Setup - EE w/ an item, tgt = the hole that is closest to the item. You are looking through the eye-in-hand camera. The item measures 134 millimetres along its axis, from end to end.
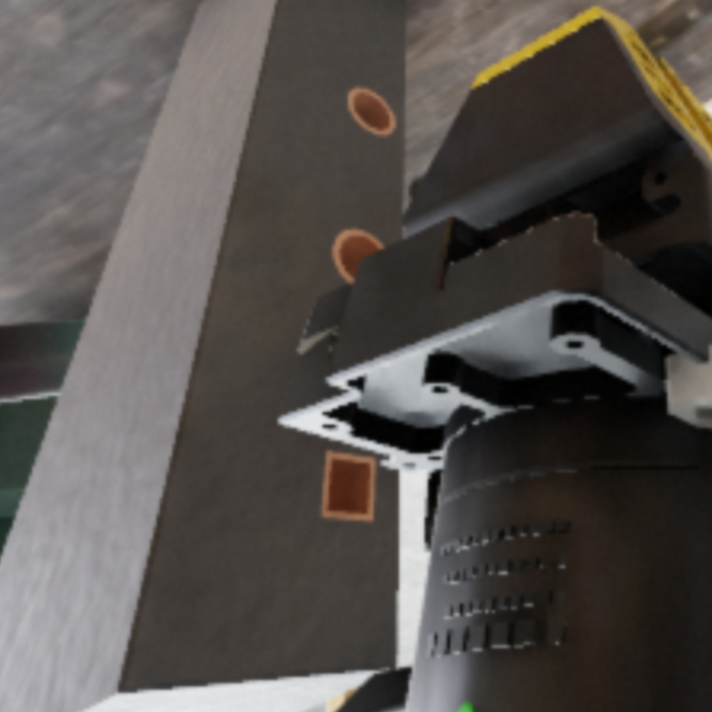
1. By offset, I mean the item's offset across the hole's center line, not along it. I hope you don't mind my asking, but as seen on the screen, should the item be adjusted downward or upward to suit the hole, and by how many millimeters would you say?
Downward, 3.4 mm

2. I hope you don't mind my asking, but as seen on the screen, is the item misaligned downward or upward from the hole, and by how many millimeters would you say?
Upward, 3.4 mm

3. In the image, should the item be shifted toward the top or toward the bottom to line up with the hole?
Toward the bottom

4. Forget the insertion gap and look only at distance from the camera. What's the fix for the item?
Move it toward the camera.
